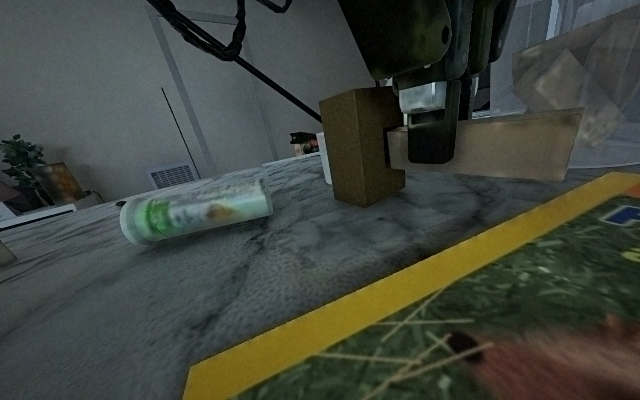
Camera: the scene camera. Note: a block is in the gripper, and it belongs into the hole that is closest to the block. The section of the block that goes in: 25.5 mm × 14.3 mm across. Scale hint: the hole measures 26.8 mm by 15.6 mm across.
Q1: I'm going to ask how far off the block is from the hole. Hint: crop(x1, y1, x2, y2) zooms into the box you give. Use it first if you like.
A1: crop(340, 0, 640, 300)
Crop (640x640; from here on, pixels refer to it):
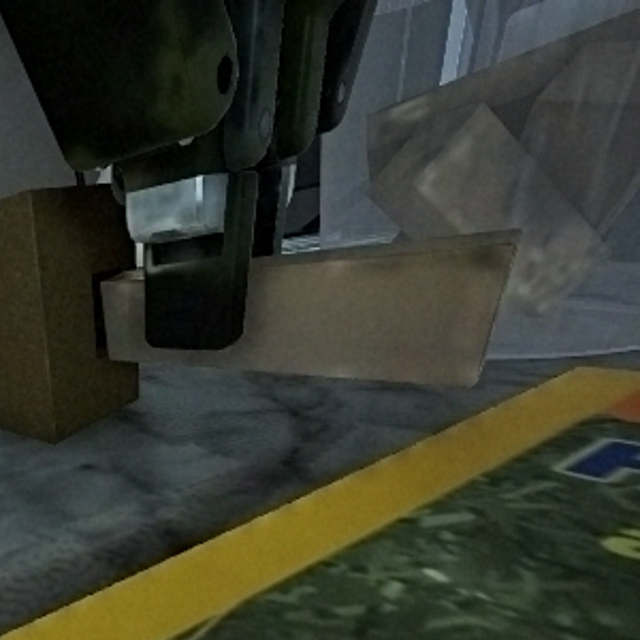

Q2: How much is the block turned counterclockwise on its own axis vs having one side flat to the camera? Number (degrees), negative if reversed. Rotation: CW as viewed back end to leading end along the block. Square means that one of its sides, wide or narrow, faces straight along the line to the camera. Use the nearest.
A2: +18

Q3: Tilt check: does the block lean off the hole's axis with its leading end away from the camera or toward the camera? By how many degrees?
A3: Toward, 1°

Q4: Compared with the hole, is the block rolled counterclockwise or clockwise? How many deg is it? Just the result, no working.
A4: Counterclockwise, 7°

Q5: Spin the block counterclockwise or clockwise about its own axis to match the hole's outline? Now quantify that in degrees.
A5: Clockwise, 7°

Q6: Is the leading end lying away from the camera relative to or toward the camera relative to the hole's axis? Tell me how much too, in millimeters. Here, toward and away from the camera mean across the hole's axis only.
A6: Away, 1.5 mm

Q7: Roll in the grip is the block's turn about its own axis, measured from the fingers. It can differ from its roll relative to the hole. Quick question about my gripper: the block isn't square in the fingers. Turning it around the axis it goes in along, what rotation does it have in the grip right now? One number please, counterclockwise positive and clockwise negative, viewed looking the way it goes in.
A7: 6°

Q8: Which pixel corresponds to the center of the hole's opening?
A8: [109, 313]

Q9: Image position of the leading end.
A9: [116, 316]

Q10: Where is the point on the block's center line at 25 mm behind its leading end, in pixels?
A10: [199, 314]

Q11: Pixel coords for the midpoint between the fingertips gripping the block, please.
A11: [208, 336]

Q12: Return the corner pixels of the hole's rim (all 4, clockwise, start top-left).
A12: [91, 274], [122, 266], [125, 349], [96, 361]

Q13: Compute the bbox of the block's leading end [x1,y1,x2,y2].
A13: [98, 269, 131, 362]

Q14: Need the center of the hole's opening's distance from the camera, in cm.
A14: 14.5 cm

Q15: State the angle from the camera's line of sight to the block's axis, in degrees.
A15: 58°

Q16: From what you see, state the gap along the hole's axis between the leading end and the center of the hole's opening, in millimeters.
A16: 1.5 mm

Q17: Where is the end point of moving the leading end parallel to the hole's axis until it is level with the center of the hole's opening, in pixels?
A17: [112, 316]

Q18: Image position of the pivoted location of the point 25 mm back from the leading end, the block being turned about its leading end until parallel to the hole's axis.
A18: [198, 314]
